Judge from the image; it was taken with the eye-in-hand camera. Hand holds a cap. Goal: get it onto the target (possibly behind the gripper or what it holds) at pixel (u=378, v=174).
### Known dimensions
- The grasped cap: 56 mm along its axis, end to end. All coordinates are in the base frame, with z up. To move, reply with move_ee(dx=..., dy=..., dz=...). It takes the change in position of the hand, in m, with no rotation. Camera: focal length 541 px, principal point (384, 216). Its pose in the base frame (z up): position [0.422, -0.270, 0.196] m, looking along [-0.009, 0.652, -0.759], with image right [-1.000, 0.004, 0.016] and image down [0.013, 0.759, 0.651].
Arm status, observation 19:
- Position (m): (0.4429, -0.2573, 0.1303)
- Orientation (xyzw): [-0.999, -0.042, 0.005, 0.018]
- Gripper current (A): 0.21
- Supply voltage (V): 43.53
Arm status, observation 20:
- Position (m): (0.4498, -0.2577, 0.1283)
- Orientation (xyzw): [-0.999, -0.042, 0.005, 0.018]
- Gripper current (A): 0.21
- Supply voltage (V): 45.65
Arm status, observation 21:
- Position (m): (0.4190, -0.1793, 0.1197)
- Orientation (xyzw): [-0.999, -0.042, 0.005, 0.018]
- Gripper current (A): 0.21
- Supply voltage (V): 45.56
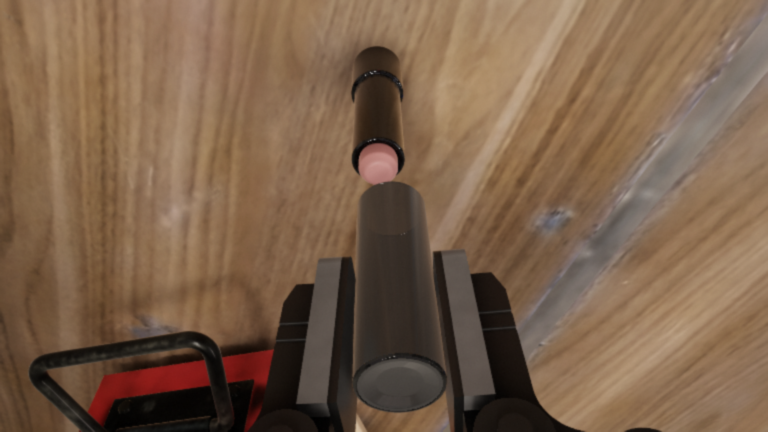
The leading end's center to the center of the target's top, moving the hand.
move_ee(dx=0.0033, dy=-0.0020, dz=-0.0135)
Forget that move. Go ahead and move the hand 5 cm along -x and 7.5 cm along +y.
move_ee(dx=-0.0500, dy=0.0750, dz=0.0000)
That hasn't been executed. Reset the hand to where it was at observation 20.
move_ee(dx=0.0308, dy=-0.0784, dz=0.0086)
